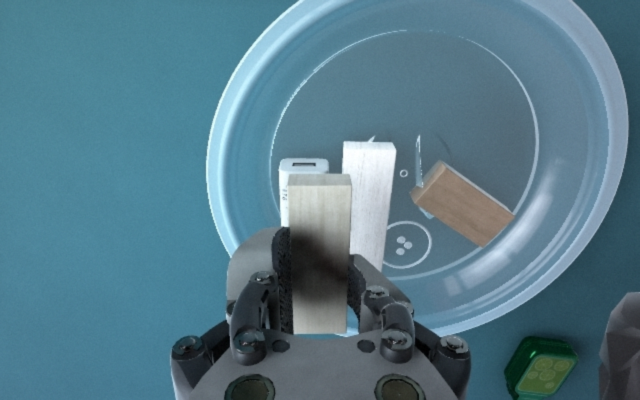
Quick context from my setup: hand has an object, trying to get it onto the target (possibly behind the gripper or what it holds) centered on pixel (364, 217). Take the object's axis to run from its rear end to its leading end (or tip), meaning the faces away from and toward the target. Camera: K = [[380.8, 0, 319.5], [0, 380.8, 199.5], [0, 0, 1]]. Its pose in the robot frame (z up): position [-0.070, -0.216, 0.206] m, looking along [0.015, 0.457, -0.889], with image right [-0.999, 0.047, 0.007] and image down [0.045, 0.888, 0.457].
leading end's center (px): [319, 251]
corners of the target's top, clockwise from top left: [344, 148], [397, 149], [381, 275], [337, 275]
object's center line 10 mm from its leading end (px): [319, 262]
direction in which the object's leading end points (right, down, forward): [-0.01, -0.44, 0.90]
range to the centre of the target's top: 24.1 cm
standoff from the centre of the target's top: 37.9 mm
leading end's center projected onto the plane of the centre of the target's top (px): [319, 216]
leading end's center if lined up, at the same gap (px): [372, 252]
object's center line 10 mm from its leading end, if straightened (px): [319, 262]
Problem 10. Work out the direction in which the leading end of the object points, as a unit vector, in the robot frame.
[0.01, 0.02, -1.00]
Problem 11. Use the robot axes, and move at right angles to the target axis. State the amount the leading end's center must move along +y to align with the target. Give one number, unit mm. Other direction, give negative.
2.4
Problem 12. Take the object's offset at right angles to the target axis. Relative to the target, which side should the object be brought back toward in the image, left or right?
Right
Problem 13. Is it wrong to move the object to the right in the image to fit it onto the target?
No
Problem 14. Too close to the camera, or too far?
Too close.
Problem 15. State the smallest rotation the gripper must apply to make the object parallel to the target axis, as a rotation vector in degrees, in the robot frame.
[-1, 0, 0]
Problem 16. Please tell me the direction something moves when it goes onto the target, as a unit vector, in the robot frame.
[0.00, 0.00, -1.00]
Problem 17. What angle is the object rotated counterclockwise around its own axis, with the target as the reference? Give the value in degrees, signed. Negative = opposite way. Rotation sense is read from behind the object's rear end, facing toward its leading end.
1
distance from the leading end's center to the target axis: 28.9 mm
